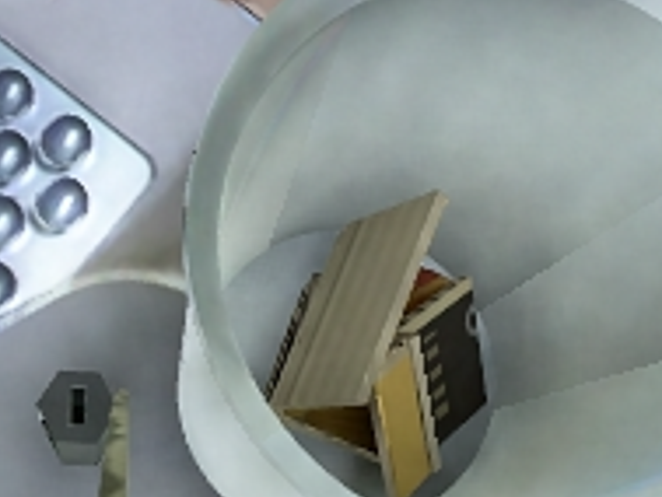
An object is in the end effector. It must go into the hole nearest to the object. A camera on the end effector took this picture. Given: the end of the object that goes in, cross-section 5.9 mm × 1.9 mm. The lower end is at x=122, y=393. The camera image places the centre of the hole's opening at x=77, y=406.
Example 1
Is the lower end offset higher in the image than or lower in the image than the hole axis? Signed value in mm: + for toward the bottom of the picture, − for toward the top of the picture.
1.8
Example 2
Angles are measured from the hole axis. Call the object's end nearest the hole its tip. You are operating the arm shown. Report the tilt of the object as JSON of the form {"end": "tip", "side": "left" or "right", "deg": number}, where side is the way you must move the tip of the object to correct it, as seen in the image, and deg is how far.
{"end": "tip", "side": "left", "deg": 2.1}
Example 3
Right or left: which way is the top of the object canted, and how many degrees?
Left, 2.1 degrees
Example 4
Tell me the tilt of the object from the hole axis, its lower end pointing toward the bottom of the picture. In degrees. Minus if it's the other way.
-22.8
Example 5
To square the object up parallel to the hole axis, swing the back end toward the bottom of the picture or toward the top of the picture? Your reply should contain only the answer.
Up
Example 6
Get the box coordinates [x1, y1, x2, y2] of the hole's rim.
[69, 388, 85, 424]
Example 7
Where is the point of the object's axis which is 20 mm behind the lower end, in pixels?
x=121, y=423
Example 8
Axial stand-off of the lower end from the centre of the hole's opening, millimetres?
Hard to tell from nearly end-on: probably 16 to 33 mm. A look from the side would help.
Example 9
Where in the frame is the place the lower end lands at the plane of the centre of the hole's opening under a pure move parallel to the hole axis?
x=118, y=416
